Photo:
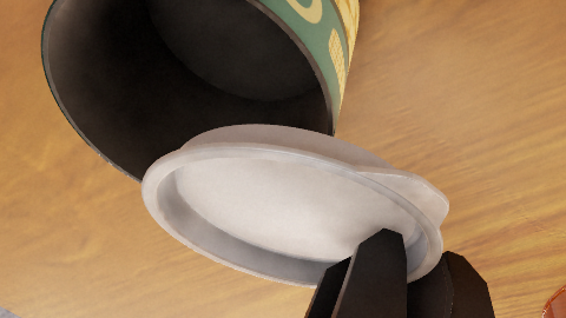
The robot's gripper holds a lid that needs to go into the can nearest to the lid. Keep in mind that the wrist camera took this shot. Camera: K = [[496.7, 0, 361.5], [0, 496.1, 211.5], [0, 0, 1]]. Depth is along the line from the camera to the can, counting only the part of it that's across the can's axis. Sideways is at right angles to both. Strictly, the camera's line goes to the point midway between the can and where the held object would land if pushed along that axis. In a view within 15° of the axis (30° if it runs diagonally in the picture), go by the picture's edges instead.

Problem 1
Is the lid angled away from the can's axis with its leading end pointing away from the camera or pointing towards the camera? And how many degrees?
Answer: Towards, 14 degrees
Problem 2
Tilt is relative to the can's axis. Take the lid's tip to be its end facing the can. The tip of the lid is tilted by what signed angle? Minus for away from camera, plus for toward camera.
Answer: +14°
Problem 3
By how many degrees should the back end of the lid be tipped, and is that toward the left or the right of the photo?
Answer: 3°, toward the left.
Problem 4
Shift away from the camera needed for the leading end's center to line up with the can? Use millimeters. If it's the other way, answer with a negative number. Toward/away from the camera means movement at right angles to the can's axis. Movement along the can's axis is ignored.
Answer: -5
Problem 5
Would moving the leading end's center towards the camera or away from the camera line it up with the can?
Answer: Towards
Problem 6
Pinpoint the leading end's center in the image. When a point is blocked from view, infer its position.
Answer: [301, 204]
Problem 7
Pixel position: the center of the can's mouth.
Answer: [192, 111]
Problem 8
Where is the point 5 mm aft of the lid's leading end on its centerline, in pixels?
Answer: [296, 223]
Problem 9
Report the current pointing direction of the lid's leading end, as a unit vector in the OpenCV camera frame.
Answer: [0.15, -0.87, 0.47]
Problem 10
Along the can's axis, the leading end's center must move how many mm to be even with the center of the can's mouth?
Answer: 10 mm
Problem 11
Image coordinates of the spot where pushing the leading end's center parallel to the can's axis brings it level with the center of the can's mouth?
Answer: [308, 174]
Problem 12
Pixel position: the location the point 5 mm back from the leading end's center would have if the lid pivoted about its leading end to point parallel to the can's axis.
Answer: [297, 220]
